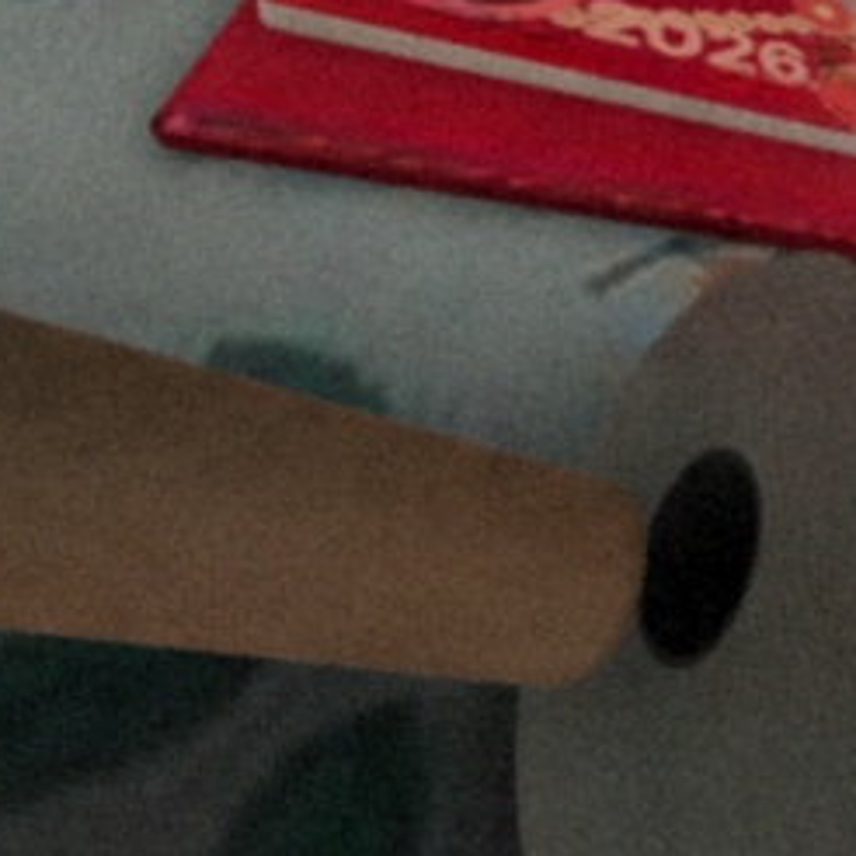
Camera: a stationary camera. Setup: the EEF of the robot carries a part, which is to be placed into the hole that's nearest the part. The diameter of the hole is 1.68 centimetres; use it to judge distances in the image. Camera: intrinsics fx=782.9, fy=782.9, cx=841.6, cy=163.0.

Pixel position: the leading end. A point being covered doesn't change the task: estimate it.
[620, 585]

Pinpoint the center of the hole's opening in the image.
[696, 550]

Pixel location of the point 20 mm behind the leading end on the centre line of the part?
[383, 539]

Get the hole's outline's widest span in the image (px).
207

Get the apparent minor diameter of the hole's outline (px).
103

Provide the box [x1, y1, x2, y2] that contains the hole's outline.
[641, 456, 756, 657]

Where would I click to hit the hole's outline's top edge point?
[721, 455]

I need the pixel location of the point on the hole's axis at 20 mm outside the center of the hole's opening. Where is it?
[491, 498]

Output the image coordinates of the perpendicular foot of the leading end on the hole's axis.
[640, 536]

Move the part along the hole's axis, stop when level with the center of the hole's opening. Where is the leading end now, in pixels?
[678, 597]

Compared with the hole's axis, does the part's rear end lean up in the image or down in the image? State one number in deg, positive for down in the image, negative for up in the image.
0
